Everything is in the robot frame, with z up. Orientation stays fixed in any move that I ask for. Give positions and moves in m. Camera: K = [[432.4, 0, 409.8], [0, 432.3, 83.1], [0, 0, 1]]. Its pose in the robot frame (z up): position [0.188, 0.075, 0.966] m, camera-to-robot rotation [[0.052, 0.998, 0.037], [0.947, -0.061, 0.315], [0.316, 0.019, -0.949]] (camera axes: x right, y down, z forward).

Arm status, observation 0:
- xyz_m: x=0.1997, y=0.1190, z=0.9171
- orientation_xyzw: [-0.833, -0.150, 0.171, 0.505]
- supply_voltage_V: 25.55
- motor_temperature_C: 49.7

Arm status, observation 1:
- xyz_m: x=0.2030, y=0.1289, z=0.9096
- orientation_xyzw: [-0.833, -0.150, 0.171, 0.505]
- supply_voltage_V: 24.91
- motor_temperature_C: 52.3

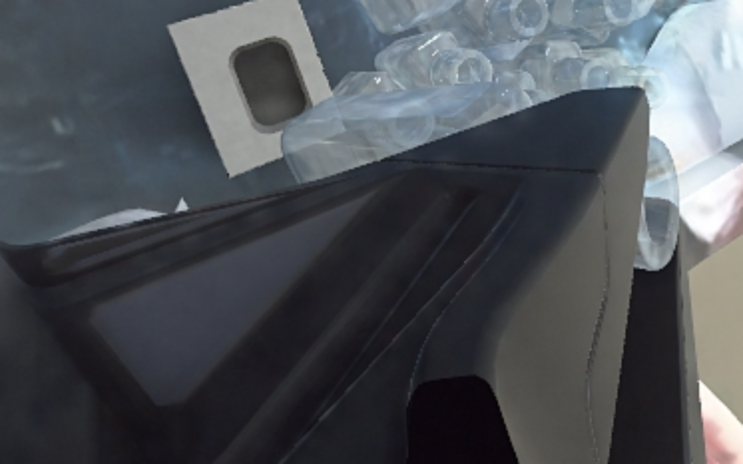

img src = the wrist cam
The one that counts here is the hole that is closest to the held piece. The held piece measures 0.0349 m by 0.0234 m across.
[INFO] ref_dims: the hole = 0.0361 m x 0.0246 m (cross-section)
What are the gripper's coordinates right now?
x=0.2030, y=0.1289, z=0.9096

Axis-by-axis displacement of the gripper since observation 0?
x=0.0033, y=0.0099, z=-0.0075

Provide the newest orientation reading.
[-0.833, -0.150, 0.171, 0.505]

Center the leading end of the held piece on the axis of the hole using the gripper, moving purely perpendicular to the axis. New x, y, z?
x=0.1818, y=0.1152, z=0.9096
